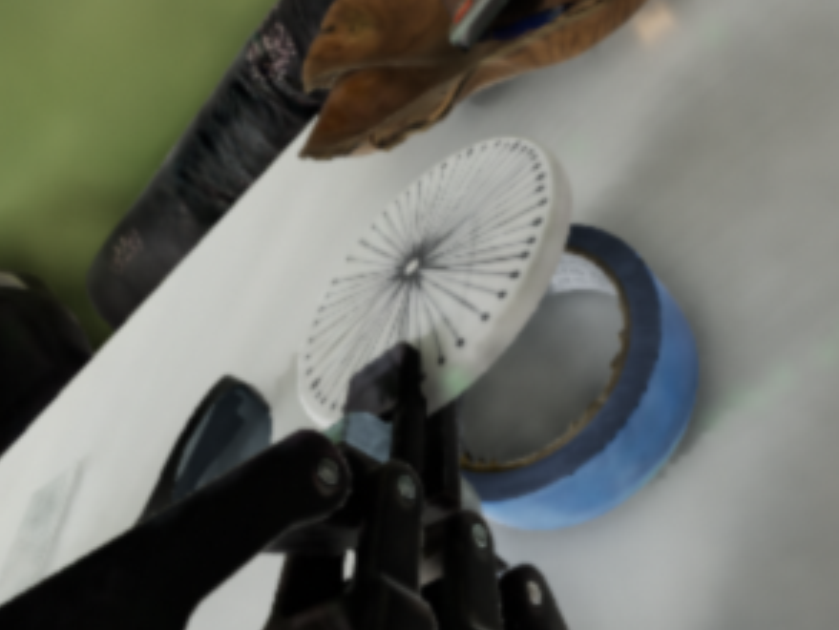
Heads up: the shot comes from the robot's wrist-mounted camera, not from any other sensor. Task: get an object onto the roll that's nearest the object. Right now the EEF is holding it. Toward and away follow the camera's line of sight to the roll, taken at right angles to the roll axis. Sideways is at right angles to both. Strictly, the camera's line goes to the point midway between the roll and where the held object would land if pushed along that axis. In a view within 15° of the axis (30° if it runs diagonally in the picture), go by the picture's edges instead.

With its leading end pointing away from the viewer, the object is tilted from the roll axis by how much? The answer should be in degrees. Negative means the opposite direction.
-7

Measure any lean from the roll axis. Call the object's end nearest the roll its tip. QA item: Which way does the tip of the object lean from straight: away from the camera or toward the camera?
The tip leans 7° toward the camera.

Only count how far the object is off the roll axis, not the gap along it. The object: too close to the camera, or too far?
Too far

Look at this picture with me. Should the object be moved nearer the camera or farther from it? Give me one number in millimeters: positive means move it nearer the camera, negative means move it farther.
+17.2 mm
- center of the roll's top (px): x=508, y=348
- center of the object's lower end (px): x=428, y=283
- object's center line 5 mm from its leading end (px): x=417, y=273
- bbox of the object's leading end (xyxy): [314, 151, 574, 439]
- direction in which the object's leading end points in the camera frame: [0.67, 0.56, 0.49]
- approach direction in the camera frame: [0.63, 0.51, 0.59]
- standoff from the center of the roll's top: 26.8 mm
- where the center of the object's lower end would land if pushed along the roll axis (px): x=479, y=325
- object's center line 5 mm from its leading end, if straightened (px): x=417, y=274
